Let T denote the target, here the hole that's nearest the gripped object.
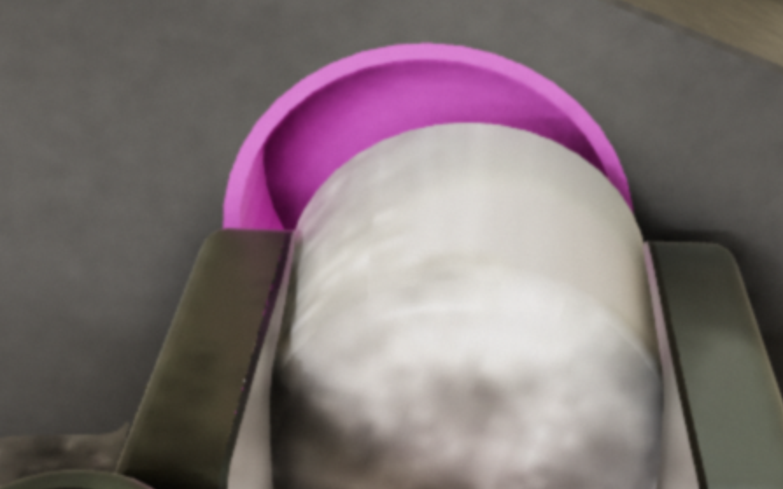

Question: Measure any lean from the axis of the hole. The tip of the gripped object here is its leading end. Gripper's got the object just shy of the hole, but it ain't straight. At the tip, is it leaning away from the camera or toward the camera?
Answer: Toward
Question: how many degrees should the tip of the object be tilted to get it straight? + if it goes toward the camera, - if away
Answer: -3°
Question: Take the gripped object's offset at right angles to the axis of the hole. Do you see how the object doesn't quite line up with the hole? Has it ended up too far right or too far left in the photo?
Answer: It's ended up too far right.
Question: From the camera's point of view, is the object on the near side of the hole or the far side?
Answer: The far side.
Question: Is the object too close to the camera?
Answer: No.
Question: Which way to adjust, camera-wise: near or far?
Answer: Near.
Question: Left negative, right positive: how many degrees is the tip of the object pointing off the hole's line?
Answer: -2°
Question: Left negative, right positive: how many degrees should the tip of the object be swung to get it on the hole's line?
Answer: 2°
